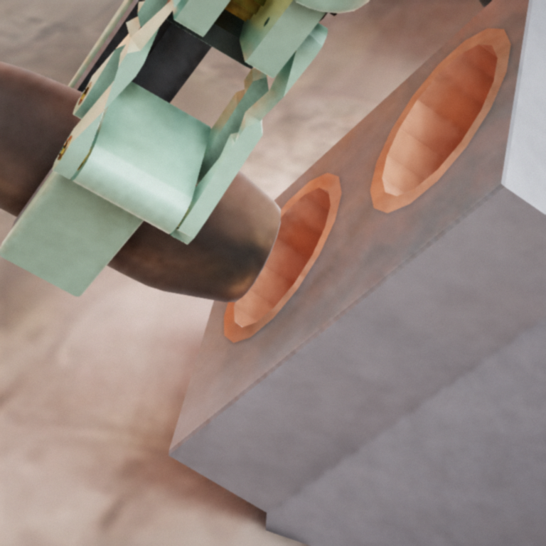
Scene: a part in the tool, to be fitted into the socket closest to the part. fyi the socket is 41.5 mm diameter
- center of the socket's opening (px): (281, 256)
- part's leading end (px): (259, 256)
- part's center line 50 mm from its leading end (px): (83, 170)
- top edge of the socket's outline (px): (324, 188)
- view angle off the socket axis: 72.4°
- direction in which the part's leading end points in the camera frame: [0.88, 0.43, 0.20]
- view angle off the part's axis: 78.8°
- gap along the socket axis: 6.1 mm
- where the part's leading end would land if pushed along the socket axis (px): (278, 268)

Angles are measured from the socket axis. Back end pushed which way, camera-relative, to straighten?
Toward the camera.

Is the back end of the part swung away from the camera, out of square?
Yes

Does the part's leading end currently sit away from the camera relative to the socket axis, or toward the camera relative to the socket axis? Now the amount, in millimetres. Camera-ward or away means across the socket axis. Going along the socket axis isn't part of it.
toward, 3.5 mm

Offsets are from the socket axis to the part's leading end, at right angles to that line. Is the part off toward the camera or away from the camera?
toward the camera

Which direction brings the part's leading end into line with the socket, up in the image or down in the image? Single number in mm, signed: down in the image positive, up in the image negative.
-2.9

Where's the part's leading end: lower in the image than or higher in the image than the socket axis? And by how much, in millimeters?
lower, 2.9 mm
